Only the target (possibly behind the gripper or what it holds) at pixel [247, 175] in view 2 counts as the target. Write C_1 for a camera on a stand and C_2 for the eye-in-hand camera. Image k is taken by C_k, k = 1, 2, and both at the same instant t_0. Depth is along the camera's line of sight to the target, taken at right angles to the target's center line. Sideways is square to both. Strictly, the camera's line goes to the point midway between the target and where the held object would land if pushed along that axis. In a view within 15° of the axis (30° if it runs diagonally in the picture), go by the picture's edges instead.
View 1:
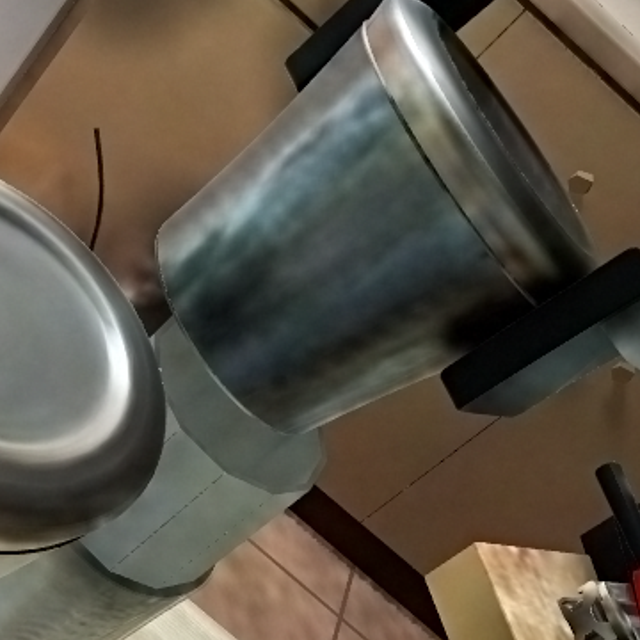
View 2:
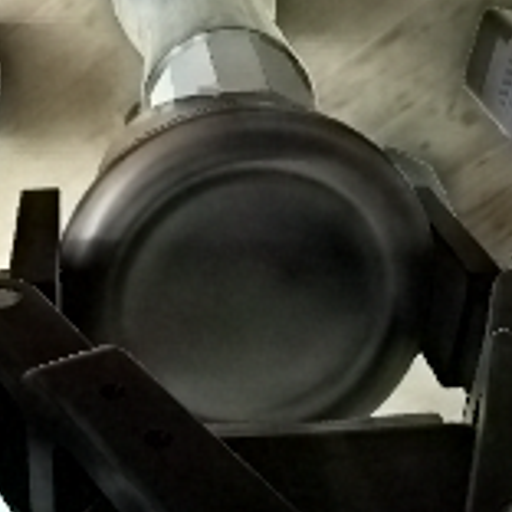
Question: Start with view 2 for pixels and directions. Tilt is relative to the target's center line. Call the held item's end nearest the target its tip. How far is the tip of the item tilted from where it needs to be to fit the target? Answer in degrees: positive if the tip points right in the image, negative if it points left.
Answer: -6°
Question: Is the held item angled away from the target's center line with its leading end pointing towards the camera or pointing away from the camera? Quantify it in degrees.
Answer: 12° away
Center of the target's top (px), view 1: [242, 398]
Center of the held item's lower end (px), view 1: [237, 325]
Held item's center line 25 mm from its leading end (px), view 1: [343, 255]
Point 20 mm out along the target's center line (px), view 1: [310, 337]
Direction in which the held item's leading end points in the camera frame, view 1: [-0.76, 0.51, 0.41]
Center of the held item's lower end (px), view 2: [200, 201]
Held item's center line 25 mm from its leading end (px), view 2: [219, 237]
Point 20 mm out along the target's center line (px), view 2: [258, 218]
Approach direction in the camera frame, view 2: [0.05, -0.52, 0.85]
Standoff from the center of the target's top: 8.2 mm
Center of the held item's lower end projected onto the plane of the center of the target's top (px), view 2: [198, 184]
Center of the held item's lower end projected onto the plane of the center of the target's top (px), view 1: [211, 350]
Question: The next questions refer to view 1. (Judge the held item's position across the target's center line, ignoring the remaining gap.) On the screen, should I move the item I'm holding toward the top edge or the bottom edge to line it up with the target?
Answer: bottom
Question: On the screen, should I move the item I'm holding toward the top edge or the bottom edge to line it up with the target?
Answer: bottom
